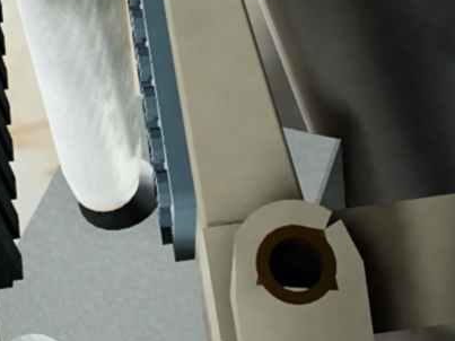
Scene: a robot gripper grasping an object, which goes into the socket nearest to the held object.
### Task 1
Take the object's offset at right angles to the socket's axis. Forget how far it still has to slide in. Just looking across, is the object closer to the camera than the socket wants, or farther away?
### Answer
closer

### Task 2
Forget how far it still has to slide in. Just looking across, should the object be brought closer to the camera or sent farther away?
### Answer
farther away

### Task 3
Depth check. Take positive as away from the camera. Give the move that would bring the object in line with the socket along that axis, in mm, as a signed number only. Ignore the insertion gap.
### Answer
+9.4

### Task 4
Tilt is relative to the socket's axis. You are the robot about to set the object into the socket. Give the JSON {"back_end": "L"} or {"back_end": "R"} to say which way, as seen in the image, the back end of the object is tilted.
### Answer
{"back_end": "R"}

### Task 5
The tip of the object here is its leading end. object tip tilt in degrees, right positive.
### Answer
-4

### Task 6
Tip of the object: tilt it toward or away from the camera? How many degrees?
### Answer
Toward, 11°

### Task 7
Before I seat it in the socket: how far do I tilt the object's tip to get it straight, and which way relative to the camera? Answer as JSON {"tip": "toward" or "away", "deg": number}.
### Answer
{"tip": "toward", "deg": 11}
